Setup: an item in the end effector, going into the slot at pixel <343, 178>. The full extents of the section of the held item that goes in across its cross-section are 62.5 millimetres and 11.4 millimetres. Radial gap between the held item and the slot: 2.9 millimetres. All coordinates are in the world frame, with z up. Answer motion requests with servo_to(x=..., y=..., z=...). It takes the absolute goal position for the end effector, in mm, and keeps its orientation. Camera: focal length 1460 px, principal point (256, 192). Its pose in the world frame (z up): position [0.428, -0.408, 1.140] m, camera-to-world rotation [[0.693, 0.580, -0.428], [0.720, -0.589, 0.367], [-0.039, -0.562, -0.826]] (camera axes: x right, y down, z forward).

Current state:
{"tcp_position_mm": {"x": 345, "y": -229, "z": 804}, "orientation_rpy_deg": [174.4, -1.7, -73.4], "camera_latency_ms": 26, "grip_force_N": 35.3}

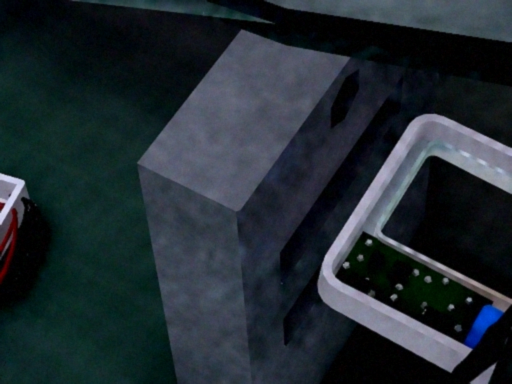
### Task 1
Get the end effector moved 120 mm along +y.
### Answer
servo_to(x=345, y=-109, z=804)
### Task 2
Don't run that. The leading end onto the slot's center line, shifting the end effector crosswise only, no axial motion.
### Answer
servo_to(x=343, y=-220, z=793)
